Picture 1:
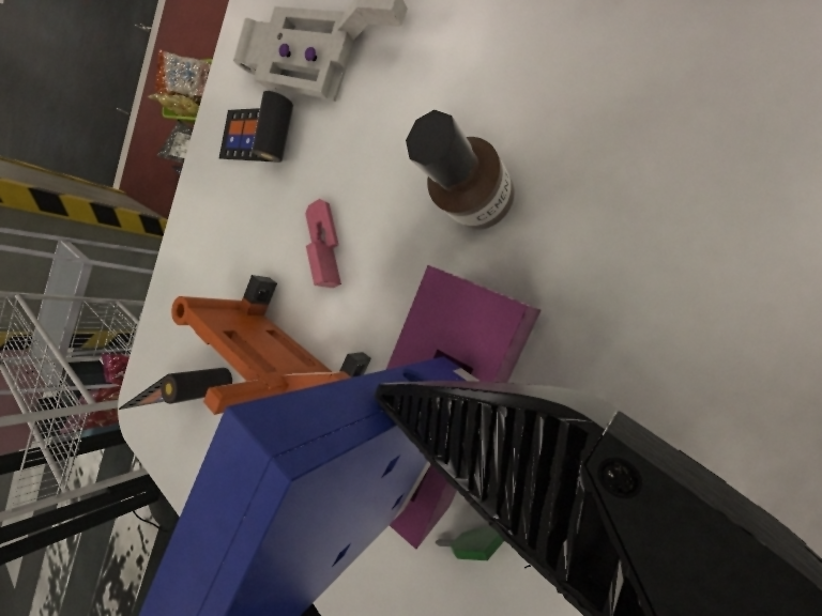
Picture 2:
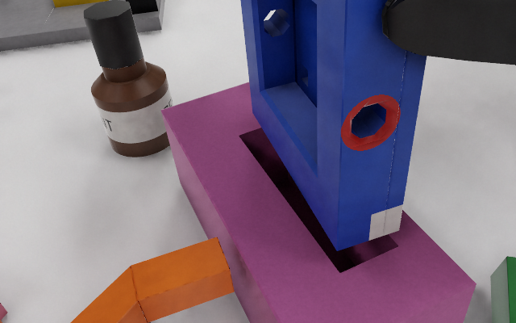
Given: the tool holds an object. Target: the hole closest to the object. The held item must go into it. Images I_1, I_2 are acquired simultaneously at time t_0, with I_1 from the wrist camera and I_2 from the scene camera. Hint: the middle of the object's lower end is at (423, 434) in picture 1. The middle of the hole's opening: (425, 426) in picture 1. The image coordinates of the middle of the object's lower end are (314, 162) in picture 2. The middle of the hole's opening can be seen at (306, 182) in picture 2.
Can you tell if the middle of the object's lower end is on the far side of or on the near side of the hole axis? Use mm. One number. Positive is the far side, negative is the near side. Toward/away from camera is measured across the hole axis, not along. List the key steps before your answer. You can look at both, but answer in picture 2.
Picture 2: leading end at (314, 162), hole at (306, 182)
Picture 1: leading end at (423, 434), hole at (425, 426)
Let g be the gap along the axis, d the offset away from picture 2's camera, and s the offset to the right in picture 2
s ≈ 2.8 mm
In picture 2 it looks 6.8 mm out along the axis: 0.73 g + 0.68 d - 0.01 s = 6.8
In picture 1 it looks 2.6 mm out along the axis: 0.5 g - 0.86 d - 0.04 s = 2.6
Solving: g = 8.0 mm, d = 1.5 mm
=> +1.5

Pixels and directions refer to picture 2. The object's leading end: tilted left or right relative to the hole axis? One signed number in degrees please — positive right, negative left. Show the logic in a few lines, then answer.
Leading end at (314, 162)
50 mm back along its center line: (313, 25)
If it were straight, that would be at (311, 25)
The difference has a component of 1.6 px right
At about 3.63 px/mm, that's 1.6 / 3.63 = 0.4 mm
Its rear end leans asin(0.4 / 50) = 0° that way
=> 0

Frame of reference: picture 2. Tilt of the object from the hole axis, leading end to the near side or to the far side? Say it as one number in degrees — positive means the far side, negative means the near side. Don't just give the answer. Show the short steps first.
If it were straight, the object would be seen about 49° from end-on
It's seen about 50° from end-on
Its rear end leans 50 - 49 = 1° to the far side, so its leading end points to the near side
=> -1

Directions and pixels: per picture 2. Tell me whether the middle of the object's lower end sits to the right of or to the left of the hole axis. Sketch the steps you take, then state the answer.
Leading end at (314, 162), hole at (306, 182)
Gap along the axis ≈ 8.0 mm
Pushed straight in, it lands at (314, 179)
Its miss has a component of 7.8 px right
Scale that way ≈ 2.84 px/mm
Offset = 7.8 / 2.84 = 2.7 mm
=> Right

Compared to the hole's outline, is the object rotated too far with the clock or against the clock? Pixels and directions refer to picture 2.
with

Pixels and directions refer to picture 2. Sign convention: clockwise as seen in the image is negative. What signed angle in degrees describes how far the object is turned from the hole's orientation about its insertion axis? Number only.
-6
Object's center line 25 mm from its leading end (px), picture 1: (397, 452)
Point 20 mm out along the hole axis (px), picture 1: (406, 438)
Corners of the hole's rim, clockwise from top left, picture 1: (437, 348), (473, 368), (413, 502), (382, 477)
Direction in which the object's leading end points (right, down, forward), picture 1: [0.46, 0.04, 0.89]
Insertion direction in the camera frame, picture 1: [0.47, 0.05, 0.88]
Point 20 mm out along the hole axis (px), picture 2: (305, 138)
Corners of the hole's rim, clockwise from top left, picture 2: (238, 135), (283, 119), (398, 246), (339, 273)
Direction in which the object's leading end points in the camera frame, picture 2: [0.08, 0.76, 0.64]
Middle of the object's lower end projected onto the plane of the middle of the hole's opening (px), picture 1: (430, 429)
